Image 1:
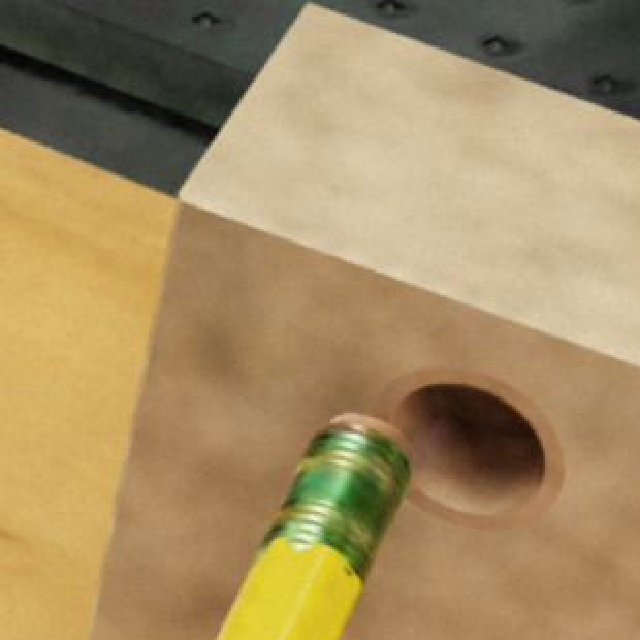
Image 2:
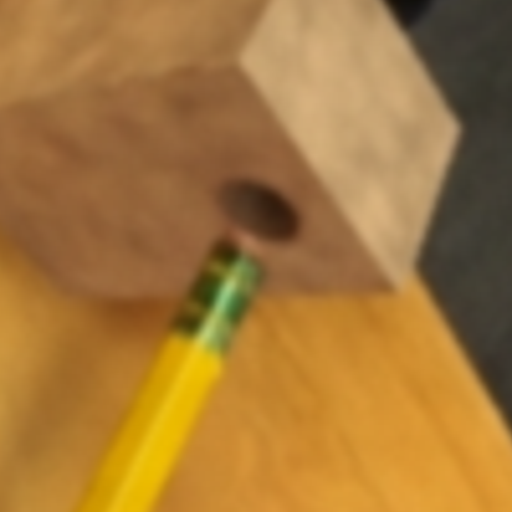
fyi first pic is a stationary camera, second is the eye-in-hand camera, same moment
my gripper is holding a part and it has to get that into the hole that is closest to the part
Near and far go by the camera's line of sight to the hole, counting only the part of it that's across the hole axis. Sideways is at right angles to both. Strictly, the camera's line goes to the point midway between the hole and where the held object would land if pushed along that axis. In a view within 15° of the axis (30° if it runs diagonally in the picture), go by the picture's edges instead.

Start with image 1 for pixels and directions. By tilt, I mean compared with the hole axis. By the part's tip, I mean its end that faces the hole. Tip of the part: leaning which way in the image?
Left

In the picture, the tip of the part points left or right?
left

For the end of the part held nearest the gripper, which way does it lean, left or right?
right

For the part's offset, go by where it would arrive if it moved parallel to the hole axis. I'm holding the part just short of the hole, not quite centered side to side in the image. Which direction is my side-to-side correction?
Rightward.

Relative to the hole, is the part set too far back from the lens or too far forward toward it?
Too far forward toward the lens, 6 mm.

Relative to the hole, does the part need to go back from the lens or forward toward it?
Back from the lens, 6 mm.

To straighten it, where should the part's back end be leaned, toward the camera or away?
It should be leaned toward the camera.
